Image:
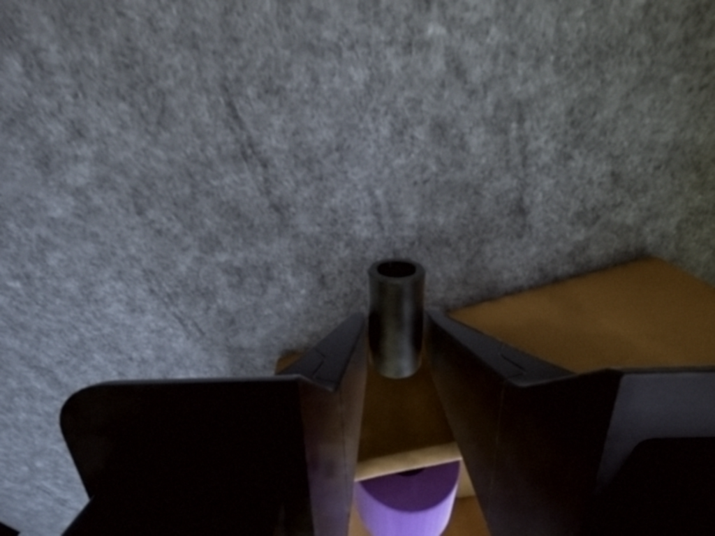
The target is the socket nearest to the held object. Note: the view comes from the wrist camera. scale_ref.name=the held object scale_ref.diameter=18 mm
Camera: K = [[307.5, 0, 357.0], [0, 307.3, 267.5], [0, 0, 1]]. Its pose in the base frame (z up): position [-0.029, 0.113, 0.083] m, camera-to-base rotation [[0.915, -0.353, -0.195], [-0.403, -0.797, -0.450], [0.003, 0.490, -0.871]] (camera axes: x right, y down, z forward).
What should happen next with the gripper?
Swing the held object's back end 5° toward the viewer, pivoting on its leading end. Move the held object 0.0056 m to the right and 0.0021 m away from the viewer. Then guide it straight in.
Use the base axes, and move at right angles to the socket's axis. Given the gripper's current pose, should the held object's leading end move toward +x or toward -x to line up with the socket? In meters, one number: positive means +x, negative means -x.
0.0054
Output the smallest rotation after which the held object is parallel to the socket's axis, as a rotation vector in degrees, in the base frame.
[5, -2, 0]
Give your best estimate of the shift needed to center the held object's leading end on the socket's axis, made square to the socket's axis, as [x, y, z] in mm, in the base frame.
[5.4, -2.2, -1.1]
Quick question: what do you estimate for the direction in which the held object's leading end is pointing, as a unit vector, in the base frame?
[-0.37, -0.93, 0.09]
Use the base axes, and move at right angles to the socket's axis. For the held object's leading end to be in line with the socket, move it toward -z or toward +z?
-z
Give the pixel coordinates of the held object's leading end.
(394, 360)
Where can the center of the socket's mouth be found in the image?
(404, 449)
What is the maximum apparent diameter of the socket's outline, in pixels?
52 px
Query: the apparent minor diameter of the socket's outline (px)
46 px
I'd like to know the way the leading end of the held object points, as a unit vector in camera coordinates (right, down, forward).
[0.04, 0.91, 0.41]
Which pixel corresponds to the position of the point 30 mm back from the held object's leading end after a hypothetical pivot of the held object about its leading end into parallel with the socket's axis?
(397, 290)
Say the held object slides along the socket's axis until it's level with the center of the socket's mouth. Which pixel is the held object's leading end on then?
(391, 452)
